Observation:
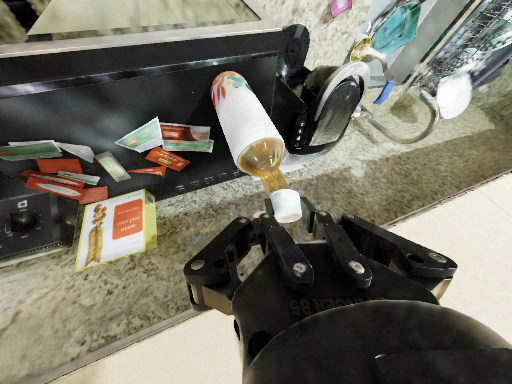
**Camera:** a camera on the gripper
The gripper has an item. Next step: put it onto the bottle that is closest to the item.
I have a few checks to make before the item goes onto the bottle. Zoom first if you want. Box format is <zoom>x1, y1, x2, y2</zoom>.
<zoom>230, 140, 330, 240</zoom>
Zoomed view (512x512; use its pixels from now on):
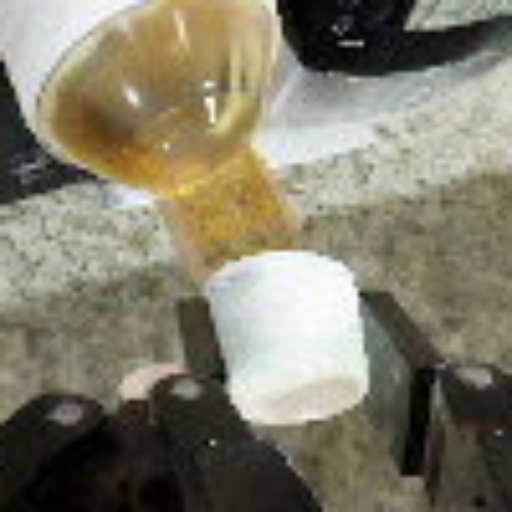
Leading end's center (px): [276, 289]
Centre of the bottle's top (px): [247, 257]
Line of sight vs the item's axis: 60°
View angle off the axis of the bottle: 67°
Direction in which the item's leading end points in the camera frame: [0.02, -0.85, 0.52]
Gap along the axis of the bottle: 9 mm
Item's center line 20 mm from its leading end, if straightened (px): [319, 372]
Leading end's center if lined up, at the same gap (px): [264, 291]
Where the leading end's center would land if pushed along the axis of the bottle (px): [259, 256]

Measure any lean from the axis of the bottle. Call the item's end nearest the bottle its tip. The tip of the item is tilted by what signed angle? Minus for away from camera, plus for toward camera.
-11°

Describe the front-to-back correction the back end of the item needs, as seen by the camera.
Leaning away from the camera

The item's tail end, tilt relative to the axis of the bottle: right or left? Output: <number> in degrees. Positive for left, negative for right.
19

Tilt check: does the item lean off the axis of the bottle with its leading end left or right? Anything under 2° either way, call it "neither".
Right

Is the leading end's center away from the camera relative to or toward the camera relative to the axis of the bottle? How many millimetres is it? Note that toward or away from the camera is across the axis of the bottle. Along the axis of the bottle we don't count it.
Hard to tell from this view: somewhere between 4 mm toward and 9 mm away. A closer look or another angle would help.
